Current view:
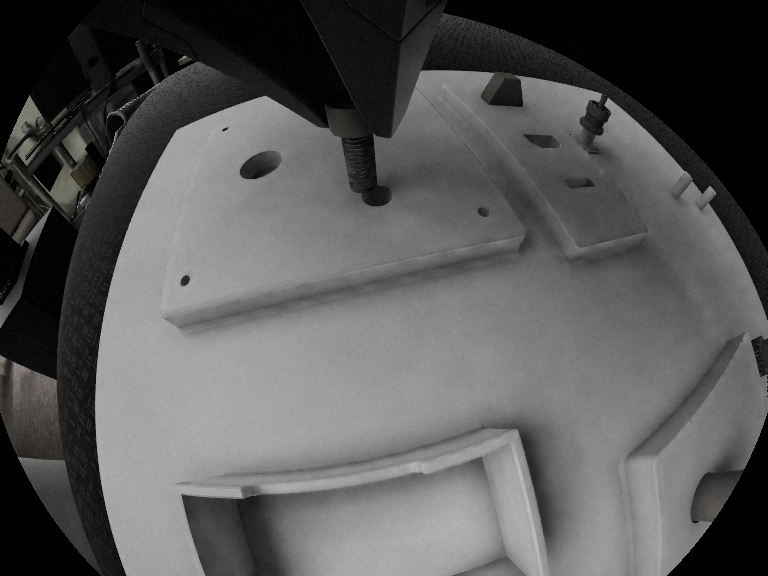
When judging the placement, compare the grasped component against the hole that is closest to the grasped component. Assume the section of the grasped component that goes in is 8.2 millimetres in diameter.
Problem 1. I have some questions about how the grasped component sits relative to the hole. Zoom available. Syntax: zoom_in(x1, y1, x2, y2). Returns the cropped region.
zoom_in(300, 80, 440, 220)
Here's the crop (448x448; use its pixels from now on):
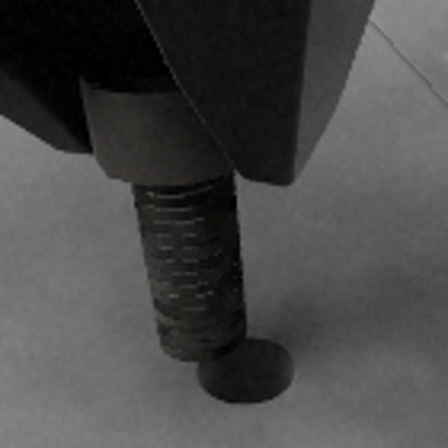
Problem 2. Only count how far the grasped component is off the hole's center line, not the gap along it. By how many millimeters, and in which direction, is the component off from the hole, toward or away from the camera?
2.6 mm away from the camera
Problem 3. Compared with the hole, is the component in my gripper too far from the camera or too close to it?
It's too far from the camera.
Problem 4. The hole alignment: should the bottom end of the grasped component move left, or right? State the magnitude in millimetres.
Right, 3.7 mm
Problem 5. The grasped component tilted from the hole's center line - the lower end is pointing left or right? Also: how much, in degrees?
Right, 1 degree
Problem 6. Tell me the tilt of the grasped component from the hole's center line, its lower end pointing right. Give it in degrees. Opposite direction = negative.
1
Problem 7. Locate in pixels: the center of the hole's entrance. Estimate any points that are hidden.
[246, 368]
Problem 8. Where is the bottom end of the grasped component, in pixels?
[203, 333]
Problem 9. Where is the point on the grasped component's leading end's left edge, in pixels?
[158, 338]
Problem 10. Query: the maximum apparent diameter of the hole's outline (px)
96 px
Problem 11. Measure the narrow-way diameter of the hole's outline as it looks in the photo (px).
65 px
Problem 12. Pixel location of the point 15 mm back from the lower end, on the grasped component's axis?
[185, 199]
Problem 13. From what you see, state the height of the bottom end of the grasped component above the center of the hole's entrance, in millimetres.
2.6 mm
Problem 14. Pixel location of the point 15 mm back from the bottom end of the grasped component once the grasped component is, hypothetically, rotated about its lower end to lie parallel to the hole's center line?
[188, 198]
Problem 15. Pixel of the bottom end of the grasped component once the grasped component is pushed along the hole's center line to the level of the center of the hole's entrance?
[205, 353]
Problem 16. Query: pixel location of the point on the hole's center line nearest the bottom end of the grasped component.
[245, 348]
